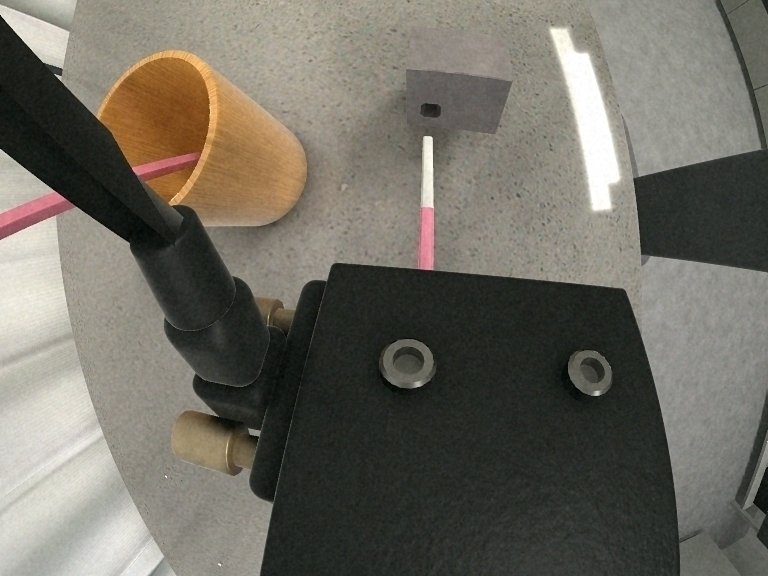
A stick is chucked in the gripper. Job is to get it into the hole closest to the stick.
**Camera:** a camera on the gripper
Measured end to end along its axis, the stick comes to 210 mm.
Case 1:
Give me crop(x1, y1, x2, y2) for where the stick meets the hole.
crop(380, 70, 510, 200)
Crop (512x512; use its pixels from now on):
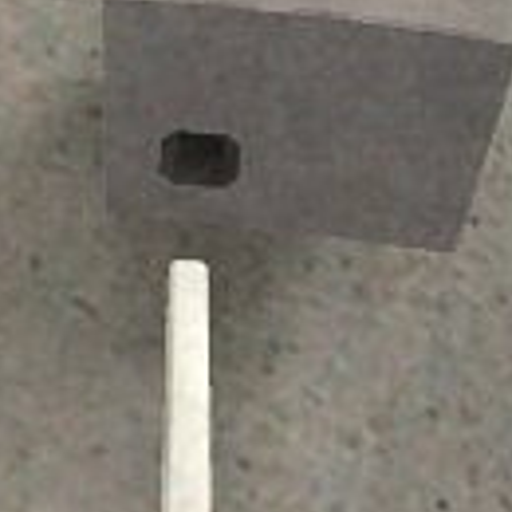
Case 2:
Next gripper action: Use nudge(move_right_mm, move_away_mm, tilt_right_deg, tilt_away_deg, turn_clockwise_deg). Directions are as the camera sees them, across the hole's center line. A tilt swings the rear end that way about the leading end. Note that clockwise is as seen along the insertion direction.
nudge(0.4, 5.6, -4, -1, 0)
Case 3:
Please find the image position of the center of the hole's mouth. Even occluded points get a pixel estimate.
[199, 159]
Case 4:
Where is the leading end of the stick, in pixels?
[187, 267]
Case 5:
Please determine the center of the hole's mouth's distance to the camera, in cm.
20.2 cm
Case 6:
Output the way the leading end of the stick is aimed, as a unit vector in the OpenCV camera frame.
[0.06, -0.97, 0.24]
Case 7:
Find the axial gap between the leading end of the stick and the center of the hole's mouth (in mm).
24.1
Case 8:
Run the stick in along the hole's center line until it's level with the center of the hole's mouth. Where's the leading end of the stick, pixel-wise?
[198, 131]
